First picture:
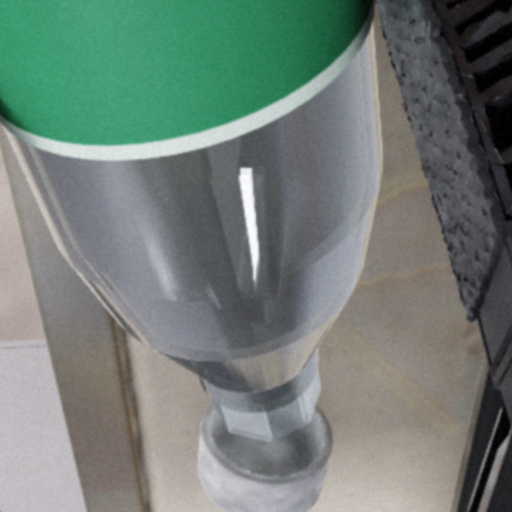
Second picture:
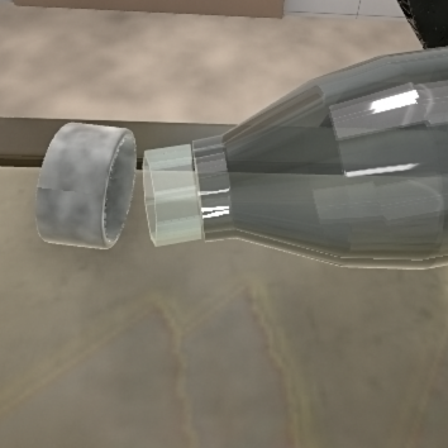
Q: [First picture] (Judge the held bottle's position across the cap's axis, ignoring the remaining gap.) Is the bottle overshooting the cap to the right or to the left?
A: left
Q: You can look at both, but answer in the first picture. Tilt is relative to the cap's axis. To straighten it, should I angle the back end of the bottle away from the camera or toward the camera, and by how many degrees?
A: Away from the camera, 8.9 degrees
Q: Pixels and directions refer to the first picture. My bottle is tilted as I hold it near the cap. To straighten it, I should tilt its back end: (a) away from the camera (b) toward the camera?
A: a
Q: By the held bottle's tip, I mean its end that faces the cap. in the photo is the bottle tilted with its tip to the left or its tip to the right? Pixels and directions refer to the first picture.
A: right
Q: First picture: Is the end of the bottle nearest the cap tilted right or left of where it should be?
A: right
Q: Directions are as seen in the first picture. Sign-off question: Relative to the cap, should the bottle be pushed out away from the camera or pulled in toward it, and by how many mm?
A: In toward the camera, 3 mm
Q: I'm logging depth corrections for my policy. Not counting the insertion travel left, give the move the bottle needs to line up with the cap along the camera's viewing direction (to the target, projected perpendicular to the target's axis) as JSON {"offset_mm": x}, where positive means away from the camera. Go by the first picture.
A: {"offset_mm": -3}
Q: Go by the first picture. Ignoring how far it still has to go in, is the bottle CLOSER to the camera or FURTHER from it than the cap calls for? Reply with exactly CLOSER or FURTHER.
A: FURTHER
